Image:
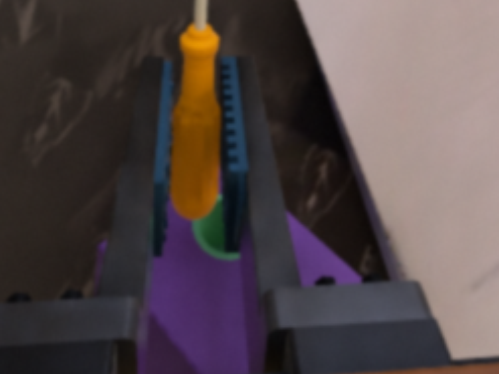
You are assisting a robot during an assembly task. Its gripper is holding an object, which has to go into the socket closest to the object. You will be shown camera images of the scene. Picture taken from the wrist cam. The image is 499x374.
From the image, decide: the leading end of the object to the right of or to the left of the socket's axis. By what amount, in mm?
11 mm left
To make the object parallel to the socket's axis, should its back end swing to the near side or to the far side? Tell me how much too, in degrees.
6° to the near side
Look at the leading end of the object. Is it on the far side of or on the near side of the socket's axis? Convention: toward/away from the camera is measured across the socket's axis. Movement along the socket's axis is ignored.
near side
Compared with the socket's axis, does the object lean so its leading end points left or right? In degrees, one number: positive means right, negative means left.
6
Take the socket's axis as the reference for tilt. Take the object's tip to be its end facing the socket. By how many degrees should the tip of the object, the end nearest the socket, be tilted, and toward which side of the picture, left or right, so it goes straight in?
6° to the left
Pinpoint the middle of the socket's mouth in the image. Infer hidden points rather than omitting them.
(227, 225)
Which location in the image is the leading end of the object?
(194, 208)
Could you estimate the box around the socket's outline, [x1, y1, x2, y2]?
[199, 200, 255, 252]
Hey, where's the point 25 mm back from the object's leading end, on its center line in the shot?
(196, 136)
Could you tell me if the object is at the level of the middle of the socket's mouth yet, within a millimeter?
no
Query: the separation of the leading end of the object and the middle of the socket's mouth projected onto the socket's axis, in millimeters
12
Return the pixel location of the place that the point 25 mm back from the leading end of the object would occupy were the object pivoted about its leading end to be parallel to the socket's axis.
(203, 143)
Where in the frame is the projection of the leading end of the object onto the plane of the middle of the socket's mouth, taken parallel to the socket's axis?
(189, 235)
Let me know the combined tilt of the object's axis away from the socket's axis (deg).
8
